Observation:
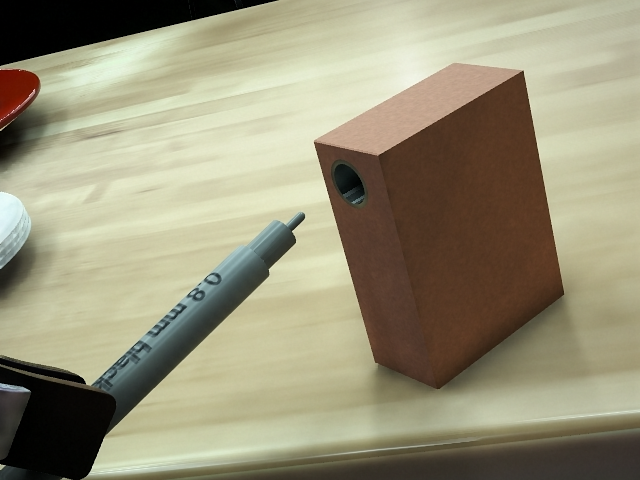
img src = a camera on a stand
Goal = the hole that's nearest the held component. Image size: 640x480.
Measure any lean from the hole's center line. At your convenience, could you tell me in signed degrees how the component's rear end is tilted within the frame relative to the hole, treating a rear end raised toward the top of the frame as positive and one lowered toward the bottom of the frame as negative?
-11.8°
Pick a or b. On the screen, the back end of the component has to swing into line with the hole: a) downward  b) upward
b
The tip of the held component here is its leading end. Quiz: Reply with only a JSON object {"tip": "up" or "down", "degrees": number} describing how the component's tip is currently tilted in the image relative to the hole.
{"tip": "up", "degrees": 11.8}
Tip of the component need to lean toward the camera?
No
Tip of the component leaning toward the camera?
Yes
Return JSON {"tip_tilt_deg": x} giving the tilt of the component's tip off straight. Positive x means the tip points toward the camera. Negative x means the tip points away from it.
{"tip_tilt_deg": 3.8}
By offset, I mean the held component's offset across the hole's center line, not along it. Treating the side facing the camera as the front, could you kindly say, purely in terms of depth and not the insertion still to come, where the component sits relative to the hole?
Behind it
